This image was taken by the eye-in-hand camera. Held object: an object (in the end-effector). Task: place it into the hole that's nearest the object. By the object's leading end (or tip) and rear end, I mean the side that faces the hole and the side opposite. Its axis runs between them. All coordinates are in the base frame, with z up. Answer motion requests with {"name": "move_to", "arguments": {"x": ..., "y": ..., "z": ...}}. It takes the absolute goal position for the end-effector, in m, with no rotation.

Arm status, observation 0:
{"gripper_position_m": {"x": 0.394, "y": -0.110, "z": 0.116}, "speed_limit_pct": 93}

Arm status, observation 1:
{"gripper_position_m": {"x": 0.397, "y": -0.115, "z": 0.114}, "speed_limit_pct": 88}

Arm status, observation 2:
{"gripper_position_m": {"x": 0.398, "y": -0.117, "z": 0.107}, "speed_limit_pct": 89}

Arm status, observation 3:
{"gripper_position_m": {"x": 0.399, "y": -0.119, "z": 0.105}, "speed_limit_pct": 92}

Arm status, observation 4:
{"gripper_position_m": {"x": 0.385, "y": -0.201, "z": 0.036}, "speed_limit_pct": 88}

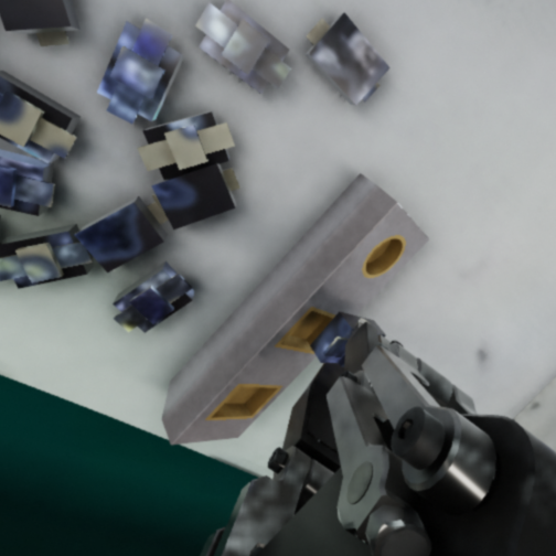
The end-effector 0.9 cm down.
{"name": "move_to", "arguments": {"x": 0.385, "y": -0.201, "z": 0.027}}
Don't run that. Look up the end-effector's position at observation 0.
{"x": 0.394, "y": -0.110, "z": 0.116}
